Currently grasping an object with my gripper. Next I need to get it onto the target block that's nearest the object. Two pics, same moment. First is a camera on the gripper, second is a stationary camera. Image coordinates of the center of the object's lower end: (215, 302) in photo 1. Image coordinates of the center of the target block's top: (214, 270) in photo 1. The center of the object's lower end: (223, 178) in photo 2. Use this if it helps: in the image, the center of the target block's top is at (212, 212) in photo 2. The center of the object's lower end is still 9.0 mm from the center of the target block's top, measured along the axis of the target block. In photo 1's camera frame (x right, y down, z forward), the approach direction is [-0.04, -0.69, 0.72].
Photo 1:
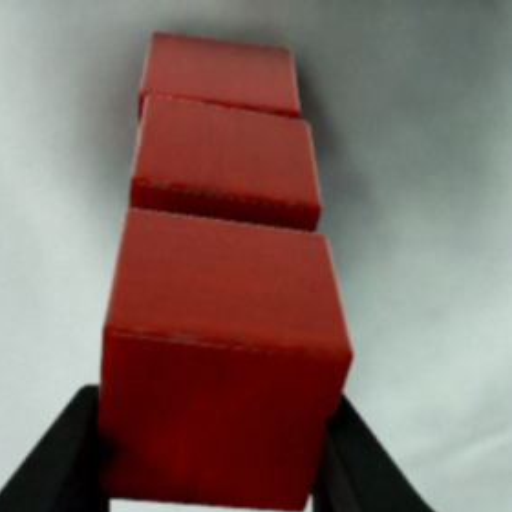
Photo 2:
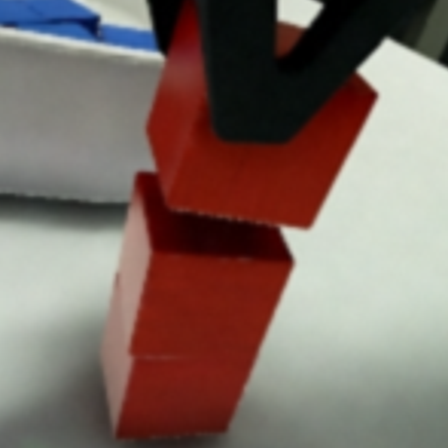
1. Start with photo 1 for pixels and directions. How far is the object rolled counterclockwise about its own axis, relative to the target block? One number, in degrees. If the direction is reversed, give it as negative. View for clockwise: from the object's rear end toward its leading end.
1
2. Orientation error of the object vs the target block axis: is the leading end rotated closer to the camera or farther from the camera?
Farther
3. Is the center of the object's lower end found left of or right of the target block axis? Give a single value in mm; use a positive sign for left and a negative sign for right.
0
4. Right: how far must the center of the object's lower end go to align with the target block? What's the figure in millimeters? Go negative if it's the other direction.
0
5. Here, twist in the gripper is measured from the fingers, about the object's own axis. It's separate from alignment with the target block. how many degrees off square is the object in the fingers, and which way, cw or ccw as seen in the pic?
8° cw
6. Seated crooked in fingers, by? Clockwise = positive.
+8°
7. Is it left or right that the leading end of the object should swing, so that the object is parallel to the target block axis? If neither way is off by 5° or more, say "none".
none
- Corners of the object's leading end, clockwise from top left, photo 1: (125, 204), (328, 232), (289, 383), (114, 365)
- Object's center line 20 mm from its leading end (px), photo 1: (215, 380)
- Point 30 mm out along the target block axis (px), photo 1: (211, 394)
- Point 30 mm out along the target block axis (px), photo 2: (249, 86)
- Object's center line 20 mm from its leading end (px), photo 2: (256, 93)
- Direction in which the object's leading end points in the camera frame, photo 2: [-0.31, 0.77, 0.56]
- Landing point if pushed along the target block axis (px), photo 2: (213, 213)
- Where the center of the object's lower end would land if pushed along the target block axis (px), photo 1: (216, 270)
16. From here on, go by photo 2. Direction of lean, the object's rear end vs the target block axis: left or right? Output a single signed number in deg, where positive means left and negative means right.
-5
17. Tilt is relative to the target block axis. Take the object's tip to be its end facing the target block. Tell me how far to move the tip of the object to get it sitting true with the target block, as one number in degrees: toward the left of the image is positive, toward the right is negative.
-5°
